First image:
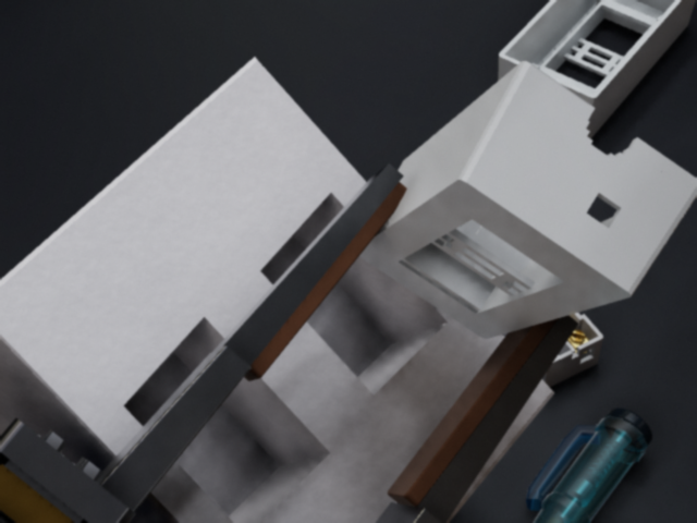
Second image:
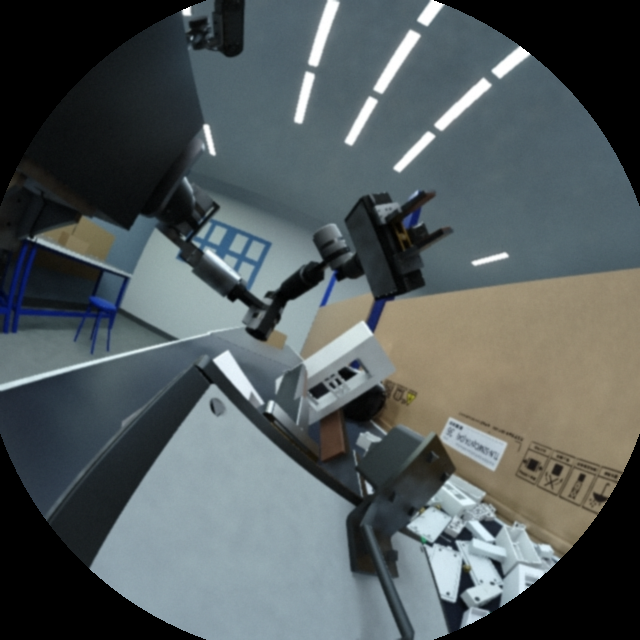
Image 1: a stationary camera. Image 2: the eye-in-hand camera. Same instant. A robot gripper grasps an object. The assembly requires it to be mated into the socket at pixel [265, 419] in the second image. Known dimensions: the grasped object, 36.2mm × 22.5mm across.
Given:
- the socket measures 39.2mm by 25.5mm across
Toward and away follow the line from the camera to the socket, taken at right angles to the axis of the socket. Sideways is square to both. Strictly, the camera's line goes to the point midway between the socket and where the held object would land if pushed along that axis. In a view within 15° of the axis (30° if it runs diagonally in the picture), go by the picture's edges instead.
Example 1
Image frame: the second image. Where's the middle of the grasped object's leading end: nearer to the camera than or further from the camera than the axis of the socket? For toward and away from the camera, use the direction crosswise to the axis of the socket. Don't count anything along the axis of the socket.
further
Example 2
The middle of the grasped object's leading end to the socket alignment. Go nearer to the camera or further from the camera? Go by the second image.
nearer
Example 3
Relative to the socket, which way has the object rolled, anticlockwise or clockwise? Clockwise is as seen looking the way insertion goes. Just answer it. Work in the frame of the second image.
anticlockwise
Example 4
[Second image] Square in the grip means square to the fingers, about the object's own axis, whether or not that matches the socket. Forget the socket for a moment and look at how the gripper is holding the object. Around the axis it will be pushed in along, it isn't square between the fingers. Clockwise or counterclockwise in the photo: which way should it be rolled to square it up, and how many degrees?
clockwise, 6 degrees
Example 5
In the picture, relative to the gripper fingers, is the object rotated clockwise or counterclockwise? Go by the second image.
It's rotated counterclockwise.
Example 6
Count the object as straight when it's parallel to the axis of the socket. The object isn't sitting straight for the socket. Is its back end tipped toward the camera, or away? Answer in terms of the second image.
Toward
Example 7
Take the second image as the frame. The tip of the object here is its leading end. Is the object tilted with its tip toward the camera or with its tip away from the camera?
It's tilted 13° with its tip away from the camera.
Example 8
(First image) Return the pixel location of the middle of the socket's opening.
[354, 294]
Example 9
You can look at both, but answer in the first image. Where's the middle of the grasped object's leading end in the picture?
[445, 252]
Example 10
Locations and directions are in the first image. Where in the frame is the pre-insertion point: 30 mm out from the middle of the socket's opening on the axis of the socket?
[416, 264]
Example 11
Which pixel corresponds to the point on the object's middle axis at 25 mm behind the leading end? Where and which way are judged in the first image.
[481, 233]
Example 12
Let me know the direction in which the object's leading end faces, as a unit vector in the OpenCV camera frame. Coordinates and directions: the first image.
[-0.22, 0.14, 0.97]
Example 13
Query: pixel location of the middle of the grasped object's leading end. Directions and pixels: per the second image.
[290, 404]
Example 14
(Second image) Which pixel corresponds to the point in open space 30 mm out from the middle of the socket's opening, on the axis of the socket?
[301, 397]
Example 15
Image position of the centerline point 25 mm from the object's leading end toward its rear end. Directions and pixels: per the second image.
[317, 387]
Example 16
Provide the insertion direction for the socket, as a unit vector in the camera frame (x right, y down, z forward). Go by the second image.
[-0.84, 0.53, -0.11]
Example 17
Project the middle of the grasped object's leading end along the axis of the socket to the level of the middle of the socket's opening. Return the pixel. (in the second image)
[270, 416]
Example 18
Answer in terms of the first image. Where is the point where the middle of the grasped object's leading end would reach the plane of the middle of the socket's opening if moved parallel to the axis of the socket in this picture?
[407, 270]
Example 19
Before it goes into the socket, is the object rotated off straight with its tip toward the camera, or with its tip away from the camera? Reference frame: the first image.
It's rotated with its tip away from the camera.
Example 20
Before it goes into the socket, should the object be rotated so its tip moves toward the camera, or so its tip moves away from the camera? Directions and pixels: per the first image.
It should be rotated so its tip moves toward the camera.
